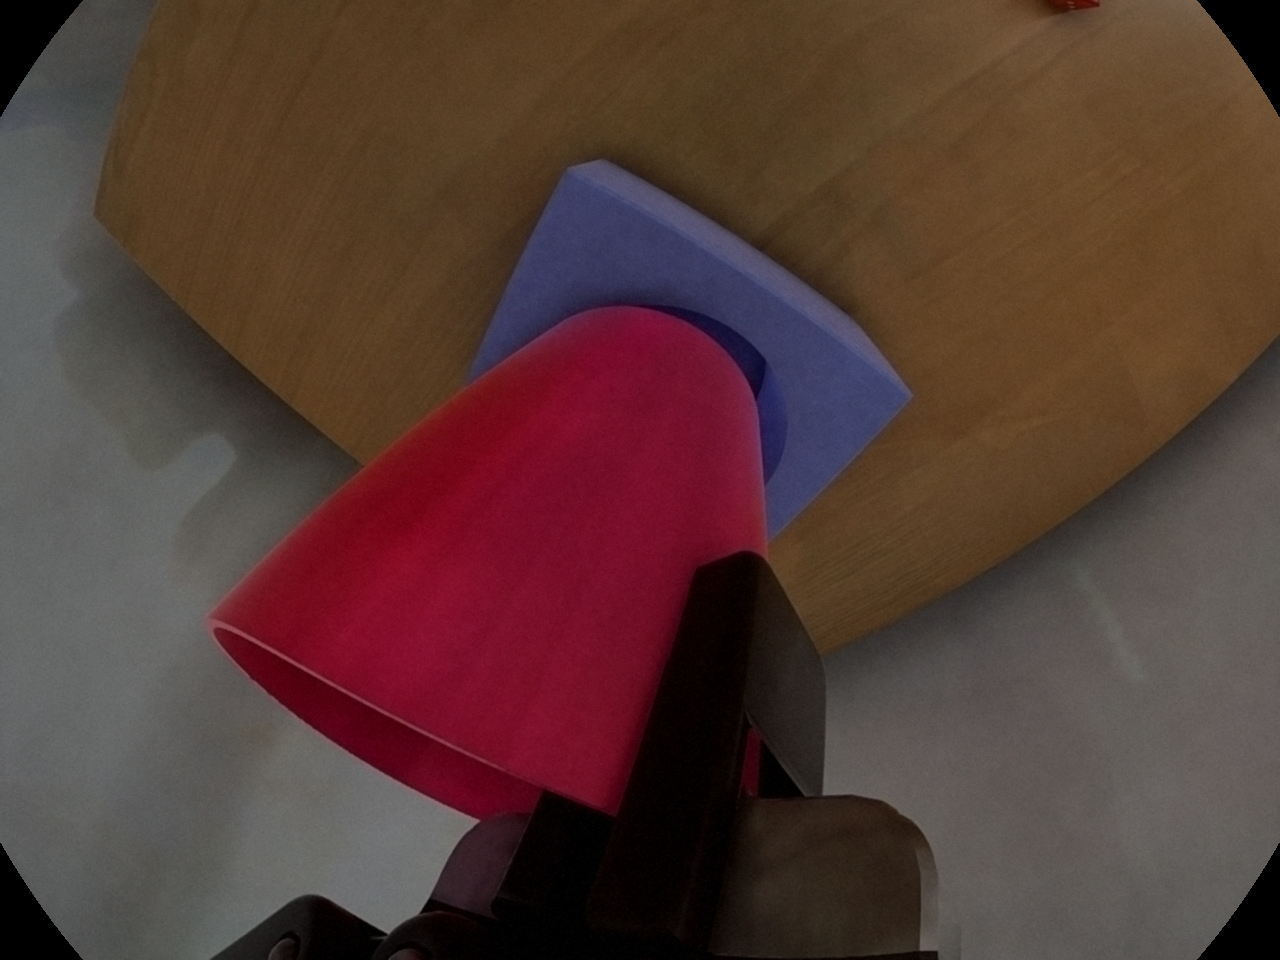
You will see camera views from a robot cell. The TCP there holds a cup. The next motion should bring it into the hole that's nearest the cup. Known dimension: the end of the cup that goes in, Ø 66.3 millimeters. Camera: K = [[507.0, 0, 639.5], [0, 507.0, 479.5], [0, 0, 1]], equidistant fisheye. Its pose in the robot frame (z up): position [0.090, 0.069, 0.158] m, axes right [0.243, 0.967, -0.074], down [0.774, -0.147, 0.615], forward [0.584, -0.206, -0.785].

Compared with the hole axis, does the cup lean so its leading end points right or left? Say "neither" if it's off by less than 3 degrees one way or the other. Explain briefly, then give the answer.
Leading end at (635, 420)
50 mm back along its center line: (552, 597)
If it were straight, that would be at (608, 592)
The difference has a component of 57.1 px left
At about 6.34 px/mm, that's 57.1 / 6.34 = 9.0 mm
Its tail end leans asin(9.0 / 50) = 10° that way, so its leading end points right
So: Right
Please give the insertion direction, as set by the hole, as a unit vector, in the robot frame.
[0.00, 0.00, -1.00]
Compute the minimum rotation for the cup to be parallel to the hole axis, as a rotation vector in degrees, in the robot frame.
[-12, -1, 0]
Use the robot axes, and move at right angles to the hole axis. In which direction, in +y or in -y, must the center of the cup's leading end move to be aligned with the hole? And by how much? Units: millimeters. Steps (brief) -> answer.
Move right ≈ 4.3 mm, along [0.34, 0.94, 0.00]
Move away from the camera ≈ 7.5 mm, along [0.94, -0.34, 0.00]
y: 4.3 × 0.94 + 7.5 × -0.34 = 1.5 mm
So: +y, 1.5 mm
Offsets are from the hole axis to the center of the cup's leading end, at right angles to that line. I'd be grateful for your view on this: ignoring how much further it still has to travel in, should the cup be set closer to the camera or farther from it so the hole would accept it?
farther
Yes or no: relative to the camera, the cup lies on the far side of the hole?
No
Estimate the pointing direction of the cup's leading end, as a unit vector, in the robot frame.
[-0.03, 0.20, -0.98]
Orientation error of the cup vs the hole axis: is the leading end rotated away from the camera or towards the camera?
Towards
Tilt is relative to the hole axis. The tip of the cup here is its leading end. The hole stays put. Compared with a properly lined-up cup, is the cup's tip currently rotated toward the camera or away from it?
The tip is rotated 5° toward the camera.
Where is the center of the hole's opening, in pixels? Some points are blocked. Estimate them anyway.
(651, 435)
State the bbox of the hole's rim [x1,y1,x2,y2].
[519, 304, 787, 533]
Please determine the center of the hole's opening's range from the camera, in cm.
12.5 cm
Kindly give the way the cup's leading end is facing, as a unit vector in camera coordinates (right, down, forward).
[0.26, -0.65, 0.71]
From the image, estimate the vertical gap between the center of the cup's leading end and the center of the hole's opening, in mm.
6.1 mm
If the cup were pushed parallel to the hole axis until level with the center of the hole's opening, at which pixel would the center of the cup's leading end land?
(637, 407)
